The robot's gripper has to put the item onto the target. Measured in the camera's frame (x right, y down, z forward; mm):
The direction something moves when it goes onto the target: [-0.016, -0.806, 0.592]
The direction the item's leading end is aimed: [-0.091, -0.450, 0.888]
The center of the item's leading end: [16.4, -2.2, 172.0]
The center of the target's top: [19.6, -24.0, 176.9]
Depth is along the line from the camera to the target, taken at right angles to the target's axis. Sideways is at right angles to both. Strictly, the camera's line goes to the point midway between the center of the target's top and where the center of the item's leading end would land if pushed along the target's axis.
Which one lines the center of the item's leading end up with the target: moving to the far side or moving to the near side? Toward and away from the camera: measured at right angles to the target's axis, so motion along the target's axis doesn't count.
near side
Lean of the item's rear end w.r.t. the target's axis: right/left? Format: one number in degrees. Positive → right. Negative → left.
8
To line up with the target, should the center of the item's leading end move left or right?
right
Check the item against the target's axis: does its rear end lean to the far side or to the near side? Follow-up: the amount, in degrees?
near side, 26°
